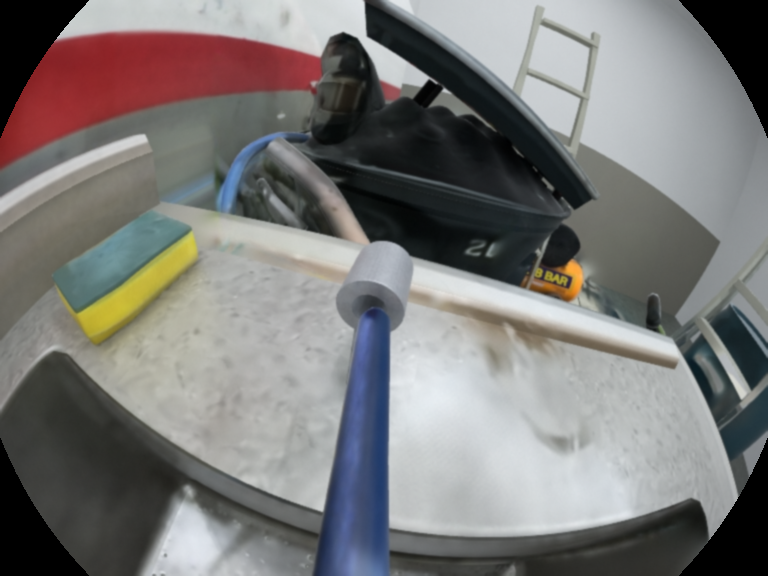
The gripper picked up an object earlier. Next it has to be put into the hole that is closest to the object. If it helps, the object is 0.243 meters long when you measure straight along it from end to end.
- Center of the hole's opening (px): (369, 309)
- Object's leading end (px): (375, 313)
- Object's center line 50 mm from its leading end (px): (362, 463)
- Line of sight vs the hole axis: 42°
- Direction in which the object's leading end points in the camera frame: [0.04, -0.56, 0.83]
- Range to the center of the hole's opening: 9.4 cm
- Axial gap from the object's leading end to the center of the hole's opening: 1.1 mm
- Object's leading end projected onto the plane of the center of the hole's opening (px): (376, 310)

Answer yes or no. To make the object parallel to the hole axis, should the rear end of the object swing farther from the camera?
Yes

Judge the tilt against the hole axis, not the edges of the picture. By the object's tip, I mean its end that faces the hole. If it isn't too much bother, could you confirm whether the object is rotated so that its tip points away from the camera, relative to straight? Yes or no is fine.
Yes

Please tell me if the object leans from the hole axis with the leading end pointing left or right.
Left
